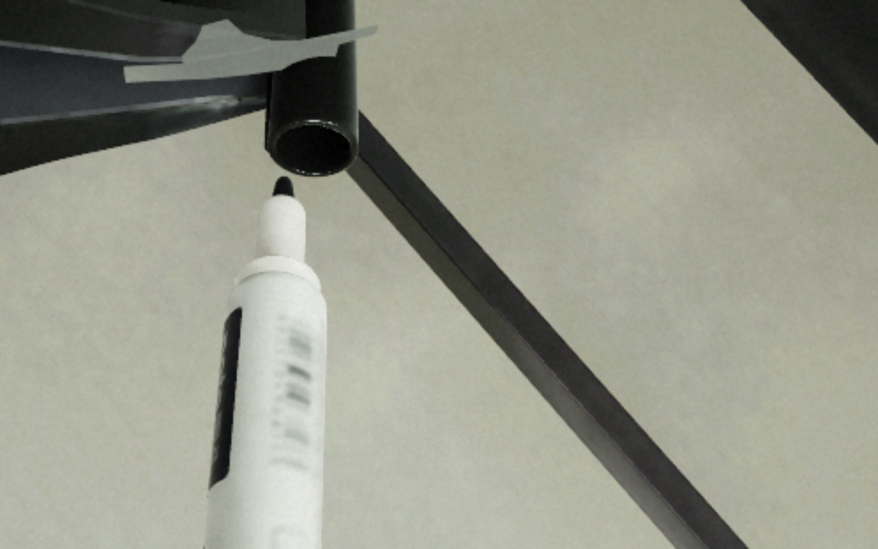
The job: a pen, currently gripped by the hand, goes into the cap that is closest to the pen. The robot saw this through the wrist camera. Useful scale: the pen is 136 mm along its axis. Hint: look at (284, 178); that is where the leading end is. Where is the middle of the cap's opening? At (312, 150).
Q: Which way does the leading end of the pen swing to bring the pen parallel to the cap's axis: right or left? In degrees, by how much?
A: left, 0.8 degrees

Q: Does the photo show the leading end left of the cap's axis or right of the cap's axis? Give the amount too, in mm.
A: left, 4.4 mm

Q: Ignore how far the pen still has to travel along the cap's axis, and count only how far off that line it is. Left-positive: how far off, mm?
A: 4.4 mm

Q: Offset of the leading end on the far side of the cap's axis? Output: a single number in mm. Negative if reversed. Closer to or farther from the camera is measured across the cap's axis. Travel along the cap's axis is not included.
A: 4.1

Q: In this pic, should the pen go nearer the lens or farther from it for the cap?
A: Nearer

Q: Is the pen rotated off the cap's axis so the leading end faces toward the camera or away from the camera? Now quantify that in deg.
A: away, 15.4 degrees
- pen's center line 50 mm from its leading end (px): (268, 438)
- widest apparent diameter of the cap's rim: 75 px
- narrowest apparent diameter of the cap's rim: 46 px
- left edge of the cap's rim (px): (275, 149)
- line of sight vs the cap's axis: 55.2 degrees
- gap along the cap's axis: 2.3 mm
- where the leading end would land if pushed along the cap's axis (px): (284, 165)
